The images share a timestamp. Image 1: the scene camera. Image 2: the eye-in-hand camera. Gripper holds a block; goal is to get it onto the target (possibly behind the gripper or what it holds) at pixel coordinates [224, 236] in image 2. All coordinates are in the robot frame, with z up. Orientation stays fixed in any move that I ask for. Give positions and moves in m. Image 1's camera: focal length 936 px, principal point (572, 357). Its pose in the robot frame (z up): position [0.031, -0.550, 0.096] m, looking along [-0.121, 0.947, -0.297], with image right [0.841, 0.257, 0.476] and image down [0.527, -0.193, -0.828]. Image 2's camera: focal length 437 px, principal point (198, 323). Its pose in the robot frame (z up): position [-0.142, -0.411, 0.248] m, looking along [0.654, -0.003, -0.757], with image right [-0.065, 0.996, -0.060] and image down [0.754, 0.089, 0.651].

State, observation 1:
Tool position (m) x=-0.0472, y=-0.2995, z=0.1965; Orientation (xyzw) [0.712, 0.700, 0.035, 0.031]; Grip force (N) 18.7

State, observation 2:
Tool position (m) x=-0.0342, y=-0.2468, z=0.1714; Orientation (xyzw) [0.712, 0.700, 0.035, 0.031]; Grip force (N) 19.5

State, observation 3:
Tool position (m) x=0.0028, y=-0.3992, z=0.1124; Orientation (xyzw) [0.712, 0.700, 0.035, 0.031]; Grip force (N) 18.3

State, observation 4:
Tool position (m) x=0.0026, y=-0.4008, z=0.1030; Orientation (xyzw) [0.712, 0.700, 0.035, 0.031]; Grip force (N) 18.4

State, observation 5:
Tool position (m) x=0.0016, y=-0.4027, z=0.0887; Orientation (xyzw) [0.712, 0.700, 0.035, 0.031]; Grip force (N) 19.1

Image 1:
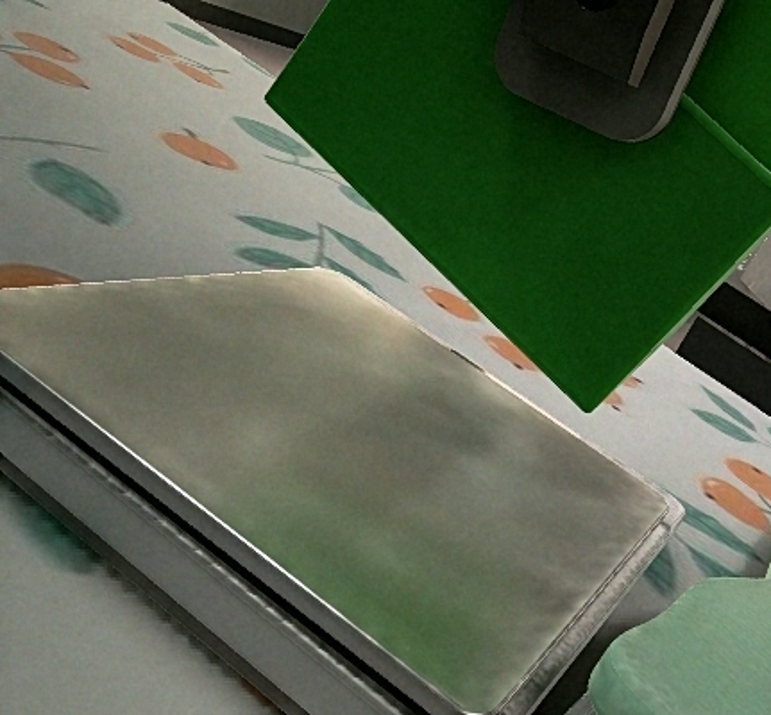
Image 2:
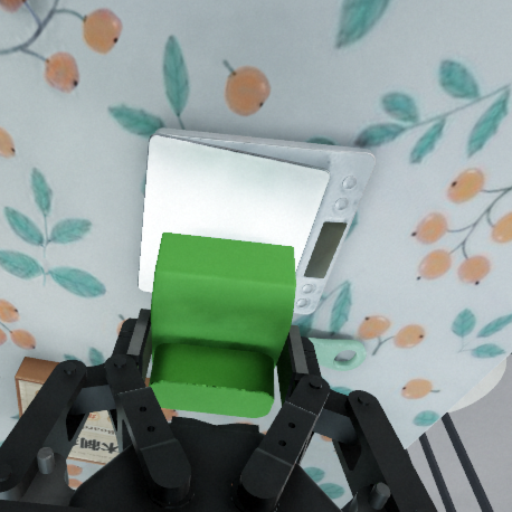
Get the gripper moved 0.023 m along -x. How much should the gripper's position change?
x=-0.0230, y=0.0000, z=0.0000
